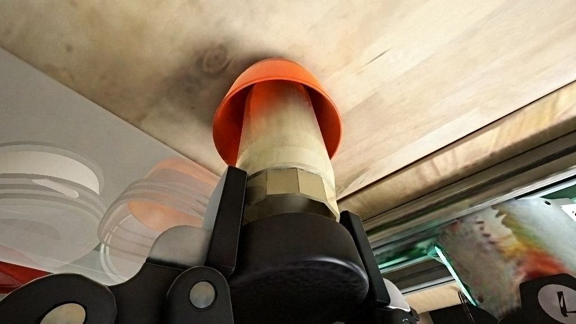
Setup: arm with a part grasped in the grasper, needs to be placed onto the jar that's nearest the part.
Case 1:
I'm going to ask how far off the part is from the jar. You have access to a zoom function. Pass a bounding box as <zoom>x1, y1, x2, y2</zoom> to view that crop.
<zoom>160, 84, 400, 324</zoom>
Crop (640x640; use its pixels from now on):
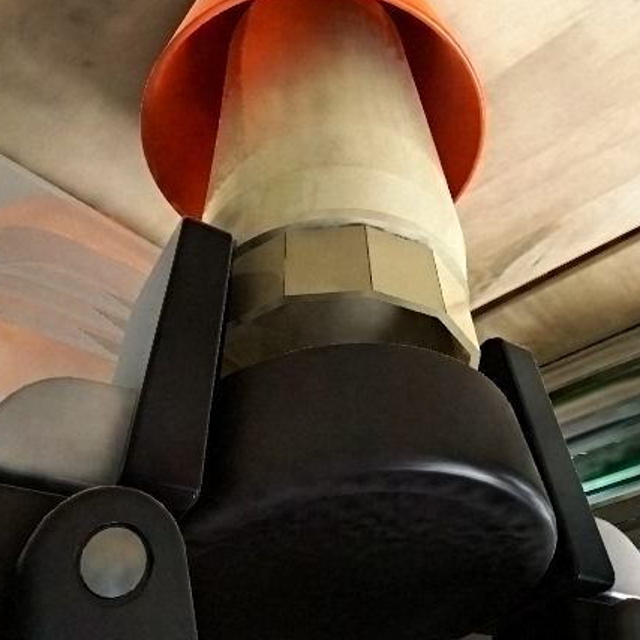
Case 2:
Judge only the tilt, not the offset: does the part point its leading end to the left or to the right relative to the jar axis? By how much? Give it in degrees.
3 degrees left
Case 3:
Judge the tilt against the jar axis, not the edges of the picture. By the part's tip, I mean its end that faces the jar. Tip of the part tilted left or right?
Left
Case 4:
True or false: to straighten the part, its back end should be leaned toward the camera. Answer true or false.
false
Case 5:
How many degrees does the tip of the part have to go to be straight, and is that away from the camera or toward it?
7°, toward the camera
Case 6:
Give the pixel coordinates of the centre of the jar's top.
(336, 385)
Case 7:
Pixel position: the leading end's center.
(338, 466)
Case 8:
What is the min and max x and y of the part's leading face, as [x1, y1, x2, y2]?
[150, 340, 515, 556]
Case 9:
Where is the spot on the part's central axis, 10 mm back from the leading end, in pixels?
(346, 542)
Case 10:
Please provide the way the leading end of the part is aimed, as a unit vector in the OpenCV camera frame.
[-0.10, -0.57, 0.82]
